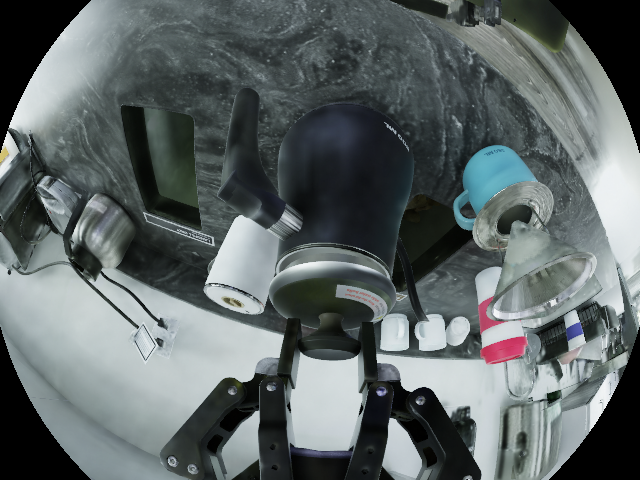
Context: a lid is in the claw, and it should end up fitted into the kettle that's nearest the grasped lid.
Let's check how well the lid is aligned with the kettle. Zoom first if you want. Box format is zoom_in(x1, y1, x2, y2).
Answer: zoom_in(190, 210, 390, 410)
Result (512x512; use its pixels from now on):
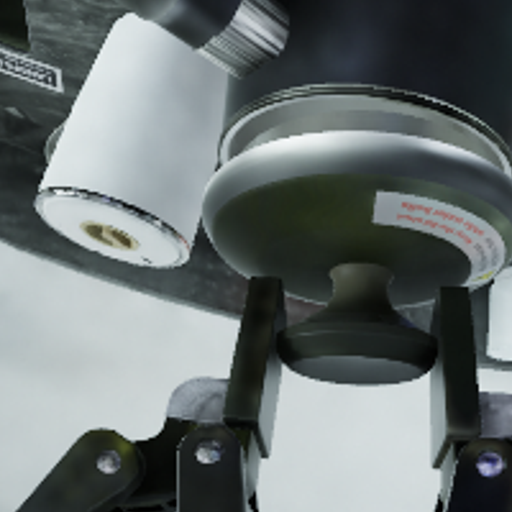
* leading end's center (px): (366, 192)
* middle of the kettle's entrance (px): (365, 184)
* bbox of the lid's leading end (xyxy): [234, 108, 498, 248]
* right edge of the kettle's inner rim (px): (503, 200)
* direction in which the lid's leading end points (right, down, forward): [0.07, -0.74, 0.67]
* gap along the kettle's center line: 4.1 mm
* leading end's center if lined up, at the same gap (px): (363, 198)
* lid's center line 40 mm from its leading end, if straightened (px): (345, 341)
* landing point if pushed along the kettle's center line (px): (367, 178)
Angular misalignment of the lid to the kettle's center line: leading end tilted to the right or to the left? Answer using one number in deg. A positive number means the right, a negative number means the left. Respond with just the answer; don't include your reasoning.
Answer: -4
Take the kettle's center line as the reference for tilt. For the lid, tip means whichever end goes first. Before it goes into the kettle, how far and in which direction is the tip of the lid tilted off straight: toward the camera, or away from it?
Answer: 3° away from the camera
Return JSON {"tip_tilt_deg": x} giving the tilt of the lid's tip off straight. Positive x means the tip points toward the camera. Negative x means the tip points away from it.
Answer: {"tip_tilt_deg": -3}
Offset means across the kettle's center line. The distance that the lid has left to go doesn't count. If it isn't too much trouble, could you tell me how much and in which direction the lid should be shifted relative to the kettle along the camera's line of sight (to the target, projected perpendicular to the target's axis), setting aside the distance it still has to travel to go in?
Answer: 3.7 mm away from the camera
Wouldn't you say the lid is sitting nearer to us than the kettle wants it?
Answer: Yes
